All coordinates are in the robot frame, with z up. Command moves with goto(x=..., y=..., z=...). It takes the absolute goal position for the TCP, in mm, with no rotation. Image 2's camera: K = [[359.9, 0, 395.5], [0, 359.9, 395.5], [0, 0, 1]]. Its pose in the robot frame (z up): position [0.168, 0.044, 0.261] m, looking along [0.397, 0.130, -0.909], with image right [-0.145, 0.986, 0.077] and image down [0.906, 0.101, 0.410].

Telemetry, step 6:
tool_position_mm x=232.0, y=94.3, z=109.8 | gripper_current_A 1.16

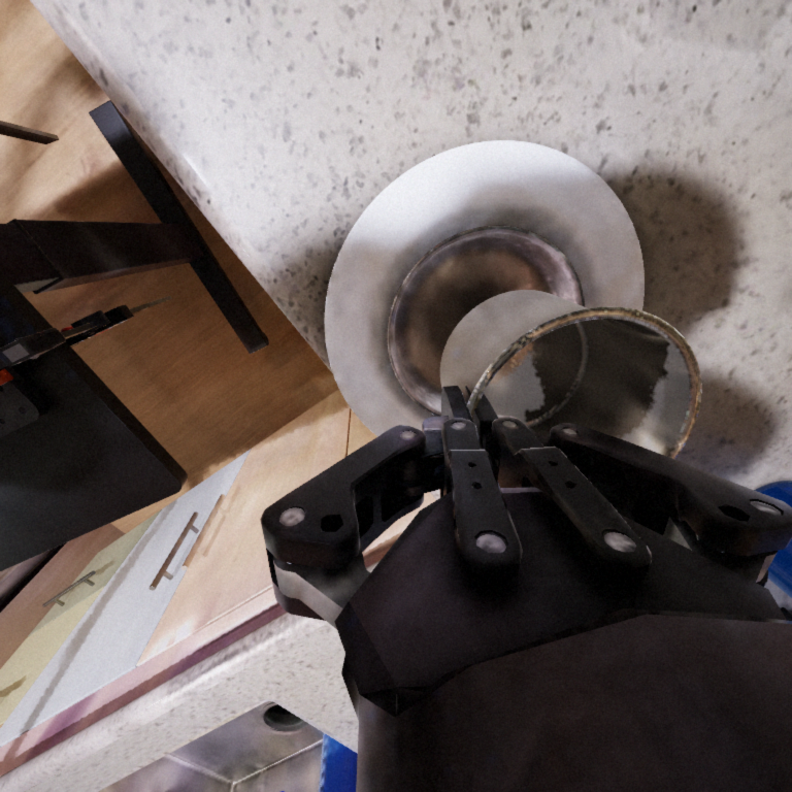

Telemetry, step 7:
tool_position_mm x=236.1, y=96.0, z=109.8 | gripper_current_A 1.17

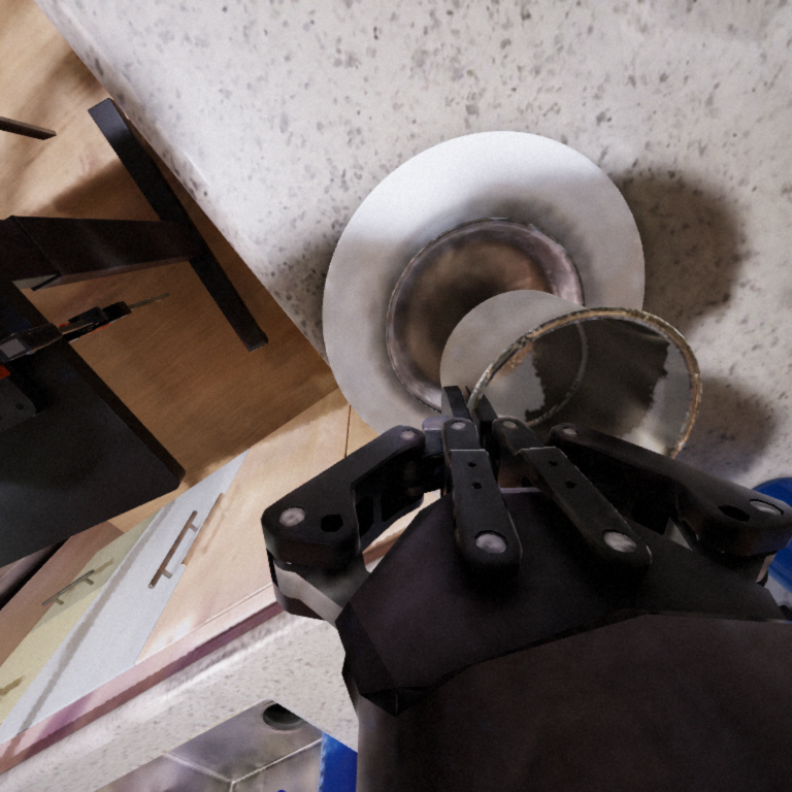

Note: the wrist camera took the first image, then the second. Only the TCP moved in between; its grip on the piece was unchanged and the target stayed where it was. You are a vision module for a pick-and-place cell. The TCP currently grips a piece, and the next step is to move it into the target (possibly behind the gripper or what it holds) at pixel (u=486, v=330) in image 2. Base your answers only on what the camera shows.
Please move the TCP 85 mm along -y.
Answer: goto(x=236.1, y=11.0, z=109.8)

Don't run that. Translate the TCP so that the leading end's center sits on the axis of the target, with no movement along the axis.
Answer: goto(x=221.2, y=82.8, z=109.8)
